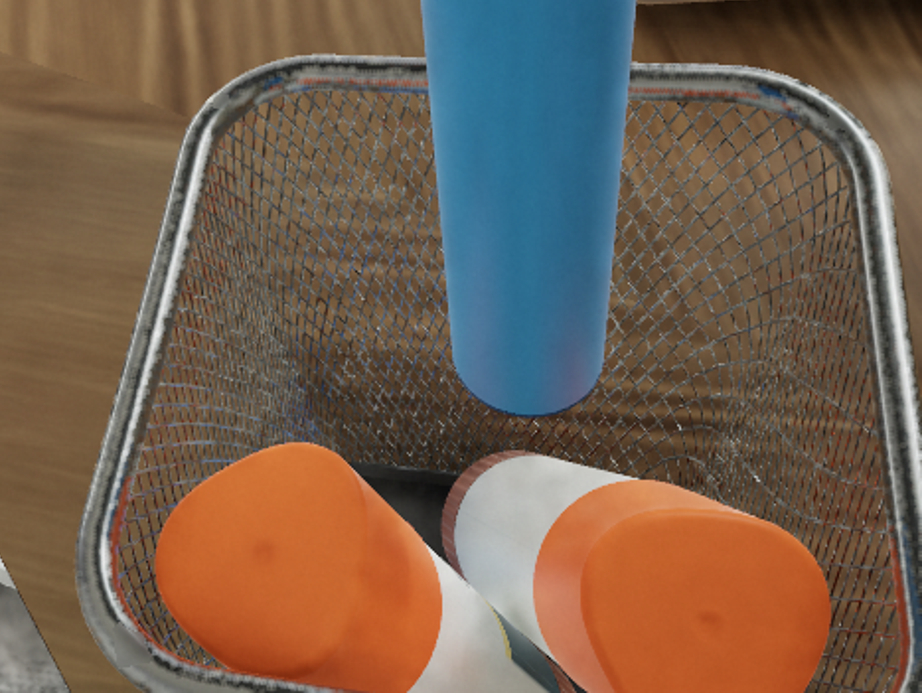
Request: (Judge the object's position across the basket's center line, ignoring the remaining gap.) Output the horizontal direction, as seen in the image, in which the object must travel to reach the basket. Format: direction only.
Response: left

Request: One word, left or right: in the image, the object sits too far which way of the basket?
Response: right

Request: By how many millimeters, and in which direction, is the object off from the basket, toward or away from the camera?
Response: 8 mm toward the camera

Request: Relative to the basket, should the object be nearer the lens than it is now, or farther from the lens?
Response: Farther
